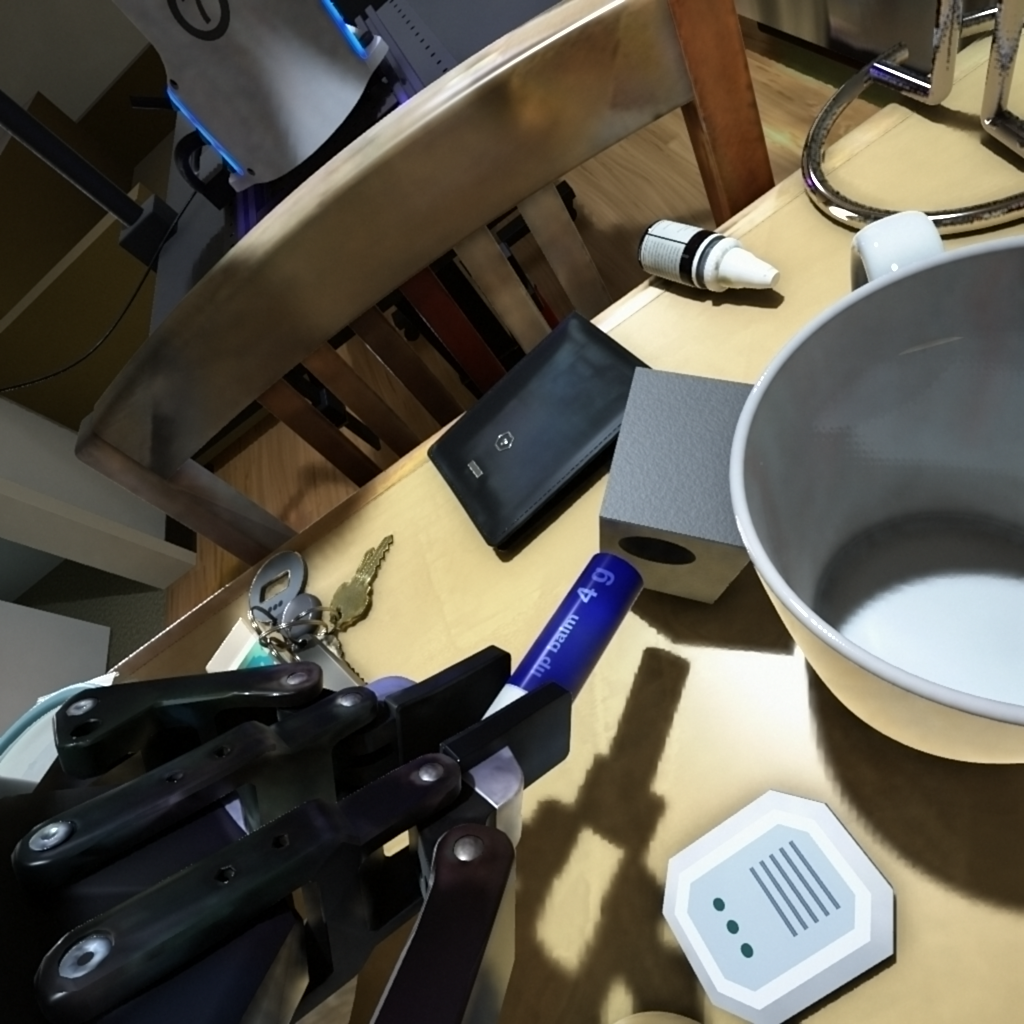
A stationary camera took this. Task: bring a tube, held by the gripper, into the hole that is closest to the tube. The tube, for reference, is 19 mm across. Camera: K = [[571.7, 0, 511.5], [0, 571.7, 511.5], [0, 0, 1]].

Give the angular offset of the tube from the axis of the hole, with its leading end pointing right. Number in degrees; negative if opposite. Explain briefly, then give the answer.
Leading end at [617, 571]
30 mm back along its center line: [571, 644]
If it were straight, that would be at [596, 662]
The difference has a component of 27.6 px left
At about 3.32 px/mm, that's 27.6 / 3.32 = 8.3 mm
Its rear end leans asin(8.3 / 30) = 16° that way, so its leading end points right
So: 16
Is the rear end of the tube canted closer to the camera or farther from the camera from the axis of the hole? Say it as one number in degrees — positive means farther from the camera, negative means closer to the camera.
-17
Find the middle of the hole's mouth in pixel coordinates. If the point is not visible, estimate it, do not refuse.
[656, 551]
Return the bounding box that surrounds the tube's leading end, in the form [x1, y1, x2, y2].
[592, 551, 644, 591]
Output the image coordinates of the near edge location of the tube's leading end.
[622, 557]
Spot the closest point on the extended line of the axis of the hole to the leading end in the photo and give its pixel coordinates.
[650, 578]
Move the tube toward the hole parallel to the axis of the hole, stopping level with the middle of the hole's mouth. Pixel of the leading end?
[623, 545]
